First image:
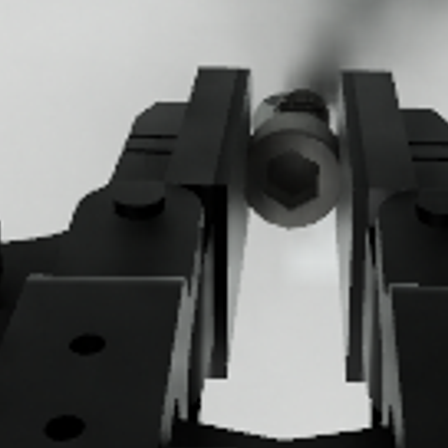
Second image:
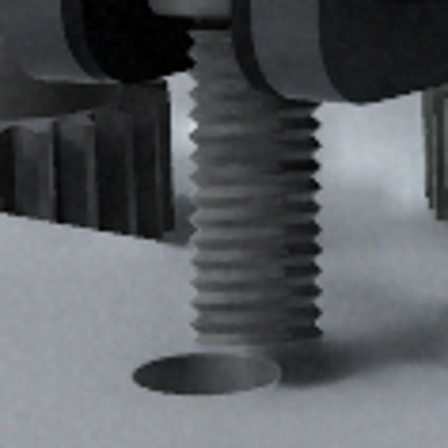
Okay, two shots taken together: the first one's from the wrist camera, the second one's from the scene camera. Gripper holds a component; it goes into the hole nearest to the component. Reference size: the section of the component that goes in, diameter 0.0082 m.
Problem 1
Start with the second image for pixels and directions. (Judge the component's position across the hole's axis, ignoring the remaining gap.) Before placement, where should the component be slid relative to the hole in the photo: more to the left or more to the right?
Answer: It should be slid more to the left.
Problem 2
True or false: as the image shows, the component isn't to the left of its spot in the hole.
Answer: True
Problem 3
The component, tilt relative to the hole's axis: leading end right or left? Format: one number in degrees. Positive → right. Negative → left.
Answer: -2
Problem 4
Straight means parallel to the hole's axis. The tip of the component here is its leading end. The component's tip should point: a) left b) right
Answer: b
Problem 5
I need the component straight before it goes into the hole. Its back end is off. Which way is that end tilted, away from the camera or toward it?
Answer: Away from the camera.
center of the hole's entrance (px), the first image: (283,121)
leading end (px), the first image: (301,116)
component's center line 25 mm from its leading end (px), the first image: (292,171)
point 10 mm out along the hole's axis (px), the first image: (287,154)
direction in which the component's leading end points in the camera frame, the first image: [0.07, -0.11, 0.99]
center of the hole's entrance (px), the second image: (206,372)
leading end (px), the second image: (256,341)
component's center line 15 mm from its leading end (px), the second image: (254,98)
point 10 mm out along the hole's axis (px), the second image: (201,216)
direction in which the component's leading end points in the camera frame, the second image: [0.01, 1.00, 0.10]
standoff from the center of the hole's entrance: 2 mm
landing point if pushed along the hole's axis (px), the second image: (257,371)
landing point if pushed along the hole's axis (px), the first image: (301,110)
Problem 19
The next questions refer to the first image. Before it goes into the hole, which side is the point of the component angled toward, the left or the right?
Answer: It's angled toward the right.
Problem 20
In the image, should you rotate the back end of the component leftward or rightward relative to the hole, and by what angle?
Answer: Rightward, 5°
